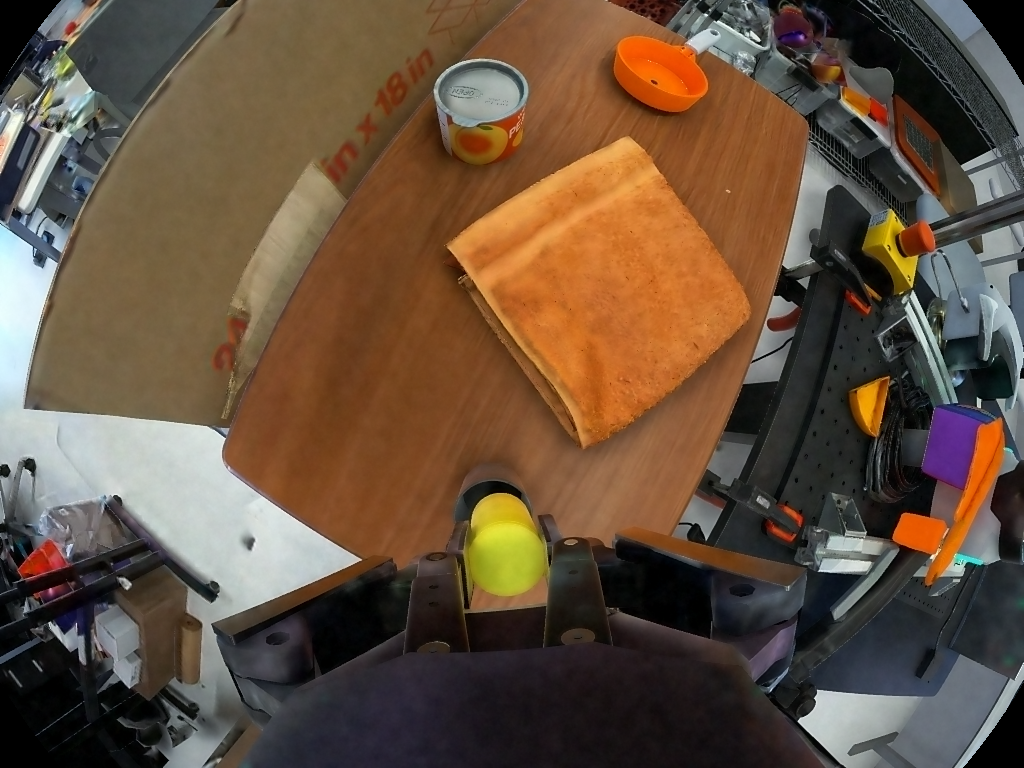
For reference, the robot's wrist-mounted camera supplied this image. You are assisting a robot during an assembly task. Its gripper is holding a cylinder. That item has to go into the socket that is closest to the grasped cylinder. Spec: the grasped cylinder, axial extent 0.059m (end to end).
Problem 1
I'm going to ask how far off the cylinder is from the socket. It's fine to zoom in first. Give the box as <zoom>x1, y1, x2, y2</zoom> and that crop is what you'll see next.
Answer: <zoom>390, 430, 580, 620</zoom>
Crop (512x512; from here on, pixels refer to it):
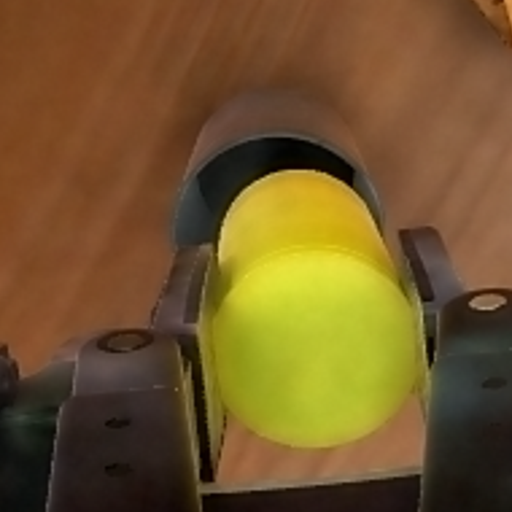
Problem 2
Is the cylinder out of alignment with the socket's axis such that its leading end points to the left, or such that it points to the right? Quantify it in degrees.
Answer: 1° left
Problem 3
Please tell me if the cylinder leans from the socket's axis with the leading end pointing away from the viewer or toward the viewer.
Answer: away
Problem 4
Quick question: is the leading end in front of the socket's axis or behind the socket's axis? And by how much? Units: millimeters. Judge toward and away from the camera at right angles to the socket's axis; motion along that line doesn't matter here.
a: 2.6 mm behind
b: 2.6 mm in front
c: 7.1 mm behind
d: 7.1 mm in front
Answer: b
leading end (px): (298, 244)
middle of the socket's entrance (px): (278, 236)
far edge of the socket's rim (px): (284, 330)
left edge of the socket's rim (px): (175, 241)
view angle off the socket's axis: 16°
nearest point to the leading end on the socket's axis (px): (278, 258)
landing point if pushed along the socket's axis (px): (296, 222)
